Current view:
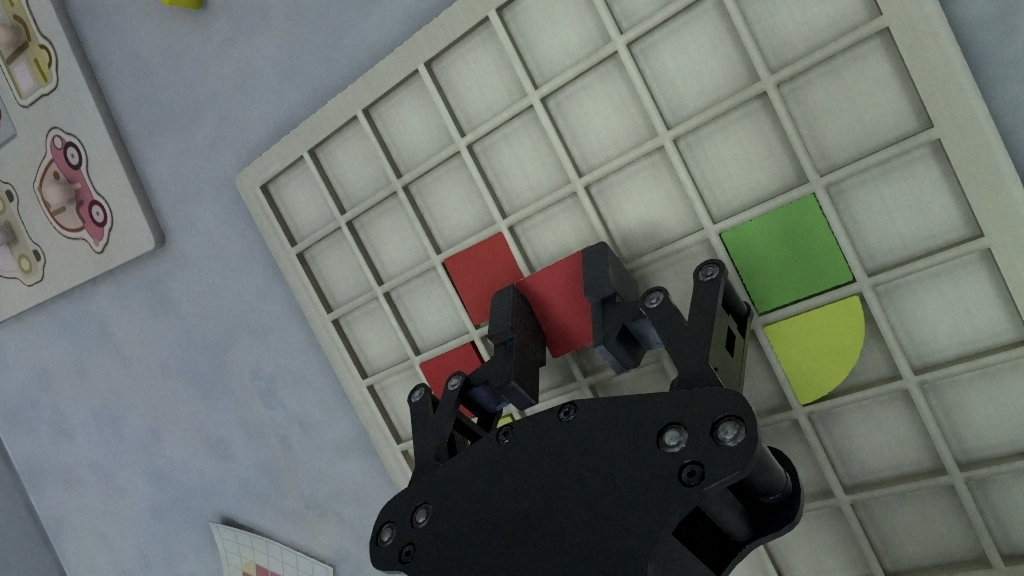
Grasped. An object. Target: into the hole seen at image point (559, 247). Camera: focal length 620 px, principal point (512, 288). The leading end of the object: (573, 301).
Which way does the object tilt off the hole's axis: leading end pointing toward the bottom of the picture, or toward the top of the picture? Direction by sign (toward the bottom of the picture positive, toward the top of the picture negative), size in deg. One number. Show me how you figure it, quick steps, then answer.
Leading end at (573, 301)
10 mm back along its center line: (563, 310)
If it were straight, that would be at (562, 311)
The difference has a component of 1.9 px toward the top of the picture
At about 3.37 px/mm, that's 1.9 / 3.37 = 0.6 mm
Its back end leans asin(0.6 / 10) = 3° that way, so its leading end points toward the bottom of the picture
Answer: 3
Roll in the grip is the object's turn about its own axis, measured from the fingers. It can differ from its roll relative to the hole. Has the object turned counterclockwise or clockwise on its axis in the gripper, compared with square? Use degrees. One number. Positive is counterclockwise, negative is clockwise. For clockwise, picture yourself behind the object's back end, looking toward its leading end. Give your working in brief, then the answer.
Across its leading end, its midline runs from (553, 262) to (593, 340)
Square in the fingers, that would run from (554, 262) to (592, 340)
So it's rolled about 1° counterclockwise
Answer: 1
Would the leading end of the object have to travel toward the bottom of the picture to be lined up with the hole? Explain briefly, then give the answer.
Leading end at (573, 301), hole at (559, 247)
Gap along the axis ≈ 14.7 mm
Pushed straight in, it lands at (588, 288)
Its miss has a component of 37.5 px toward the bottom of the picture
Scale that way ≈ 3.06 px/mm
Offset = 37.5 / 3.06 = 12.3 mm
Answer: No
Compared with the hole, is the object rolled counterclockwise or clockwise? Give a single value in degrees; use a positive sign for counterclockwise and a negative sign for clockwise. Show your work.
Across its leading end, its midline runs from (553, 262) to (593, 340)
Matched to the hole, that would run from (554, 262) to (592, 340)
So it's rolled about 1° counterclockwise
Answer: 1
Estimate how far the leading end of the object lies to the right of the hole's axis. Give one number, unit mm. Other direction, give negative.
9.9
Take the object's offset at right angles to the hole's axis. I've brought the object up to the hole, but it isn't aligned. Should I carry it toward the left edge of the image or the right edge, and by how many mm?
The left edge, 9.9 mm
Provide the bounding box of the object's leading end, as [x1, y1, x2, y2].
[518, 244, 632, 355]
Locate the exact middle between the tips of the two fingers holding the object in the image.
(562, 292)
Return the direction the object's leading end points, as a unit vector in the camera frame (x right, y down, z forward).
[0.37, -0.22, 0.91]
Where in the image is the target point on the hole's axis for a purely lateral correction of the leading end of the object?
(542, 258)
